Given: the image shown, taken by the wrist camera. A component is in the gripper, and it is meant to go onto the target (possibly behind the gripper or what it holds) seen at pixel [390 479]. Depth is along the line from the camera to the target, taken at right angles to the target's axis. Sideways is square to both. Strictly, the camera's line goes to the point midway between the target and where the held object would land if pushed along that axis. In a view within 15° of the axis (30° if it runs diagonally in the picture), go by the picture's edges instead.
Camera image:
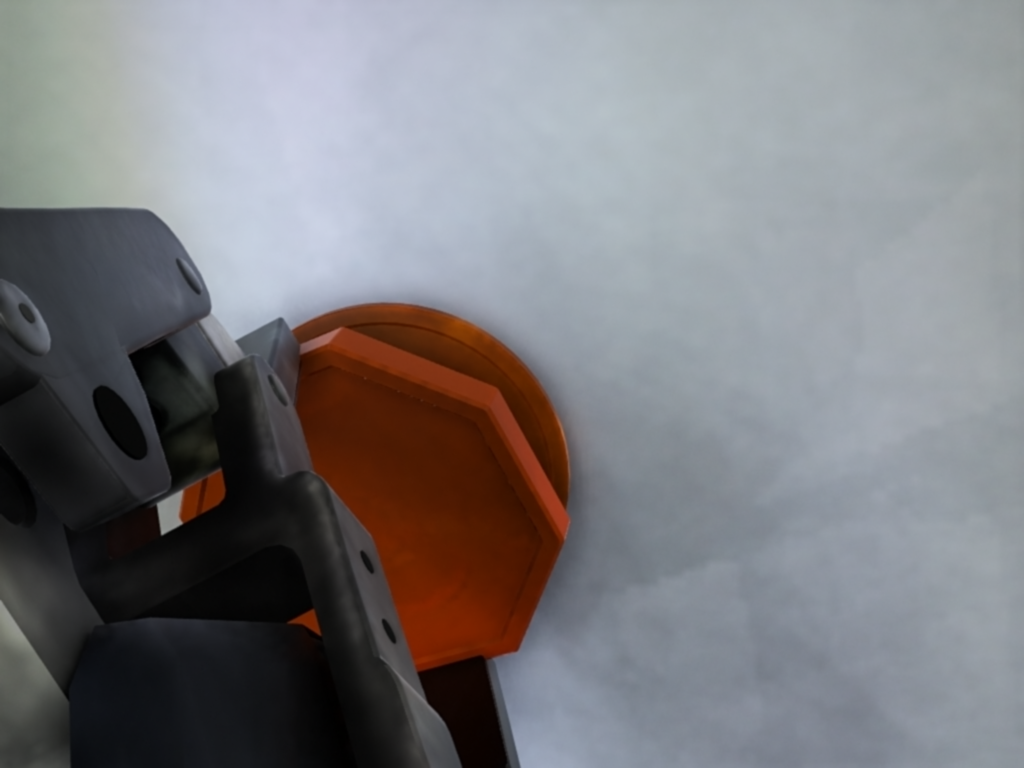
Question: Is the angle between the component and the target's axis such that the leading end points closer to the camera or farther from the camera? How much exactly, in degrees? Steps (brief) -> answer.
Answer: Leading end at [376, 506]
10 mm back along its center line: [357, 540]
If it were straight, that would be at [363, 531]
The difference has a component of 11.4 px farther from the camera
At about 5.41 px/mm, that's 11.4 / 5.41 = 2.1 mm
Its tail end leans asin(2.1 / 10) = 12° that way, so its leading end points closer to the camera
So: Closer, 12°
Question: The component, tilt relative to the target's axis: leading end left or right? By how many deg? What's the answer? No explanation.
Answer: Right, 1°
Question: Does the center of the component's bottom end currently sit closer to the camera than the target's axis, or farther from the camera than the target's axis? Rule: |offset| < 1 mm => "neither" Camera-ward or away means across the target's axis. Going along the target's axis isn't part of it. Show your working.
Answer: Leading end at [376, 506], target at [390, 479]
Gap along the axis ≈ 13.3 mm
Pushed straight on, it lands at [391, 478]
Its miss has a component of 1.6 px closer to the camera
Scale that way ≈ 4.9 px/mm
Offset = 1.6 / 4.9 = 0.3 mm
So: neither
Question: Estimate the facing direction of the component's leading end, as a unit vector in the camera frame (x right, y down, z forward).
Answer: [0.20, -0.45, 0.87]
